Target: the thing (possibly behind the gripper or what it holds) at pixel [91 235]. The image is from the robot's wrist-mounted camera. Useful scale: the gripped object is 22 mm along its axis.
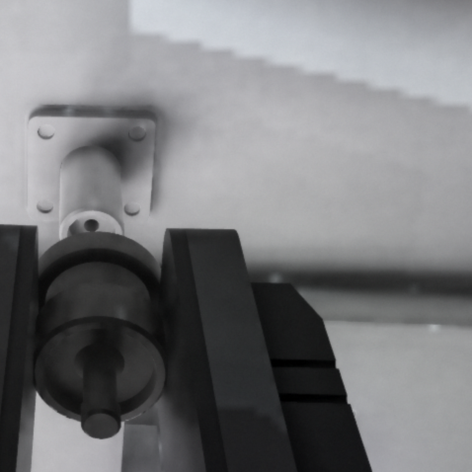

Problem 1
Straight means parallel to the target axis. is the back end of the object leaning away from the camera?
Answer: no

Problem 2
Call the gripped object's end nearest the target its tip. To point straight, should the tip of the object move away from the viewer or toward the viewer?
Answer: toward

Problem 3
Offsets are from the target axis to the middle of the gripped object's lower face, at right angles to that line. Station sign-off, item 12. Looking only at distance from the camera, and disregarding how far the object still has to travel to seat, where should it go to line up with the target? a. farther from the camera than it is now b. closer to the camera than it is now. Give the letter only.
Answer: a
